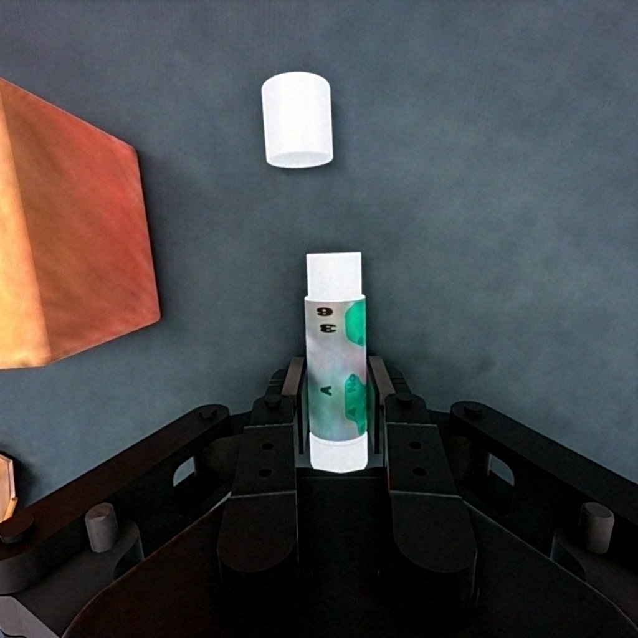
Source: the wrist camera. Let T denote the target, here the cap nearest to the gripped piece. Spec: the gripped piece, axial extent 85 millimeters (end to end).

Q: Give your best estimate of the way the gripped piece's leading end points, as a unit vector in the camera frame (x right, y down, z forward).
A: [-0.03, -0.98, -0.17]
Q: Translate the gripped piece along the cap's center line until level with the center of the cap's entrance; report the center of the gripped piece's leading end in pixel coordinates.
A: (329, 159)
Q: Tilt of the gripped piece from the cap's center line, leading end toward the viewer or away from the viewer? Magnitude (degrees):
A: 0 degrees
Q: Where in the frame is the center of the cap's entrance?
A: (299, 160)
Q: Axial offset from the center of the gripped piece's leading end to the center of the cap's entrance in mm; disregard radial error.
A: 33 mm
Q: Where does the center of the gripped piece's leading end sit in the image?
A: (333, 253)
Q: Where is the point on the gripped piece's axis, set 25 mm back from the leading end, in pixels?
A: (335, 318)
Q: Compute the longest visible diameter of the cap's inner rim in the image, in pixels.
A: 57
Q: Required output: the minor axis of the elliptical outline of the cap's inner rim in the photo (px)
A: 14
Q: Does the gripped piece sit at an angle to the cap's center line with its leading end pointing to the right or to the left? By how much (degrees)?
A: 1 degree right
